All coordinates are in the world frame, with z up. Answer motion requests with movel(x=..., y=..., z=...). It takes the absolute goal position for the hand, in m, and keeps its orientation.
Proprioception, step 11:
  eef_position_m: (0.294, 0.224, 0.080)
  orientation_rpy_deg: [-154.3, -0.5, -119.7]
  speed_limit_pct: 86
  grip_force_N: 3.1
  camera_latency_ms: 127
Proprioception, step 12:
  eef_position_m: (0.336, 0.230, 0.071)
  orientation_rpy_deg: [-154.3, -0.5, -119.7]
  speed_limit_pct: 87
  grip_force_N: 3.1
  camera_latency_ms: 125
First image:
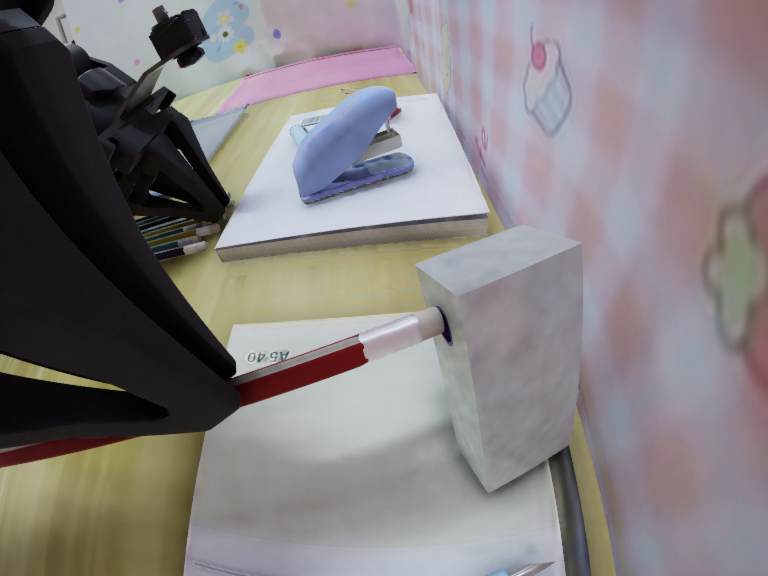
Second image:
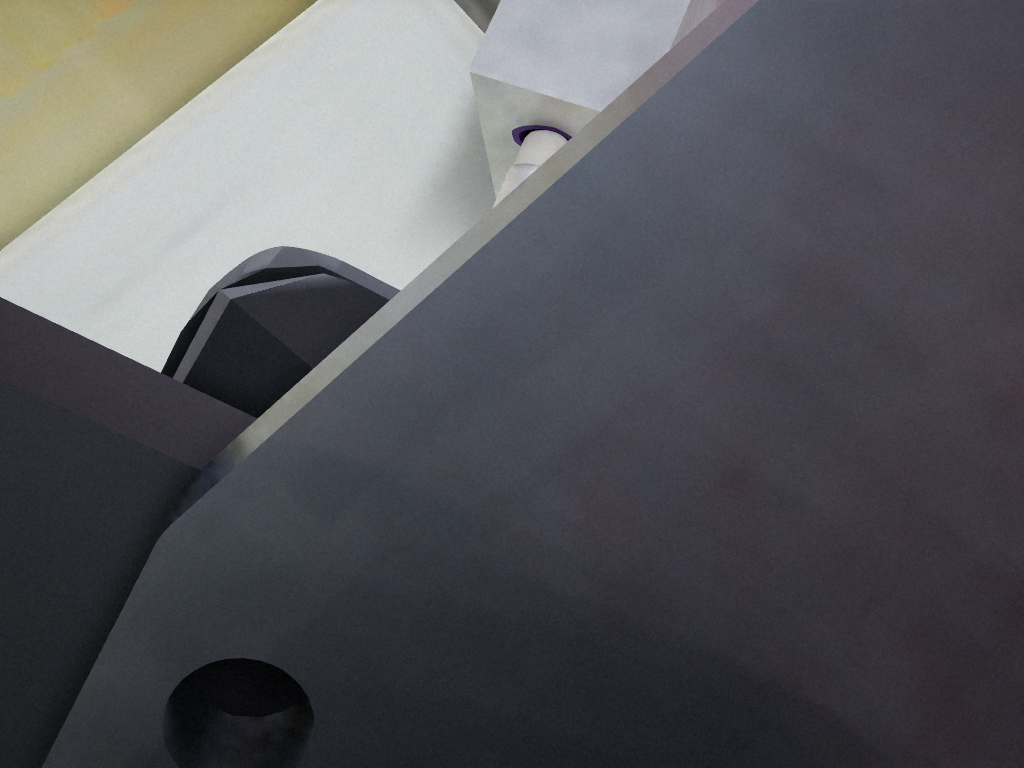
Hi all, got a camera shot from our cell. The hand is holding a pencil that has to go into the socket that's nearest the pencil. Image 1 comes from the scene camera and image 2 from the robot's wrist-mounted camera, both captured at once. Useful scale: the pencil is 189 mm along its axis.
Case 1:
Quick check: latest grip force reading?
3.1 N
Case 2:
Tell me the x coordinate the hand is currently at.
0.336 m
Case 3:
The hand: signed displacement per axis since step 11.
(0.042, 0.006, -0.009)
